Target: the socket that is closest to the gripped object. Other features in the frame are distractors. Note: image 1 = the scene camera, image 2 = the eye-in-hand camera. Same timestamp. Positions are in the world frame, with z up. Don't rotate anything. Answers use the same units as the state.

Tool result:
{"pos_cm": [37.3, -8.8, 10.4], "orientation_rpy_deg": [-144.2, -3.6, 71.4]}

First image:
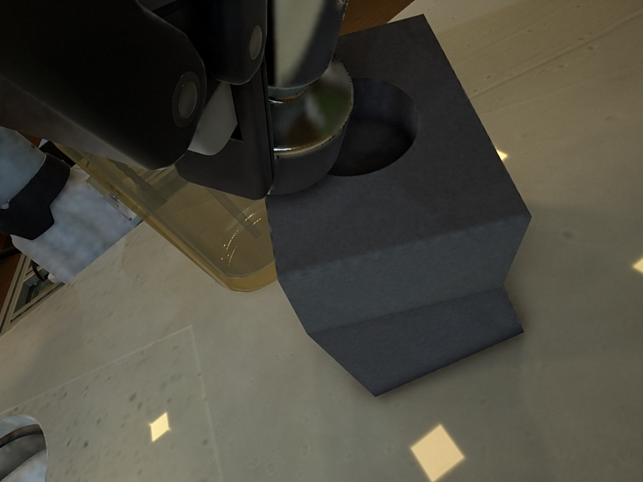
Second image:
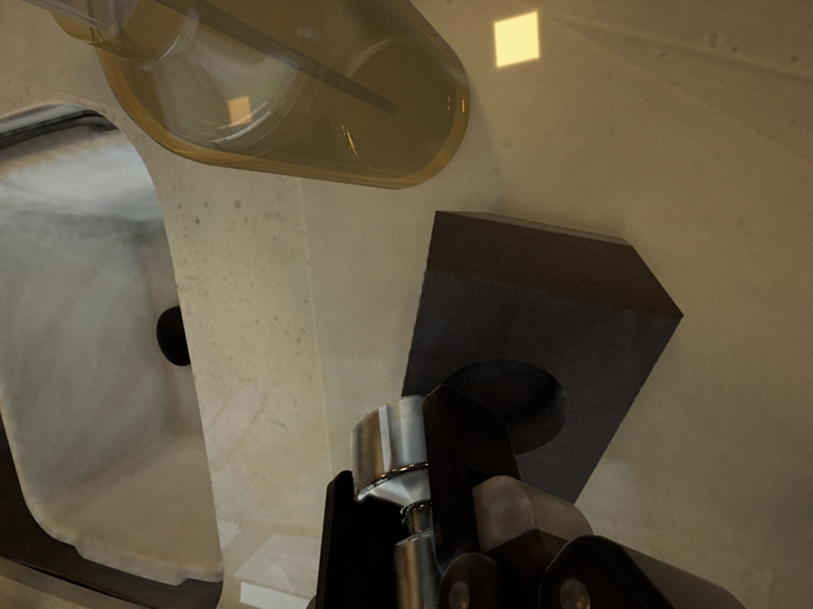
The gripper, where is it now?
[37.3, -8.8, 10.4]
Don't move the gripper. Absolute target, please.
[37.3, -8.8, 10.4]
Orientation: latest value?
[-144.2, -3.6, 71.4]
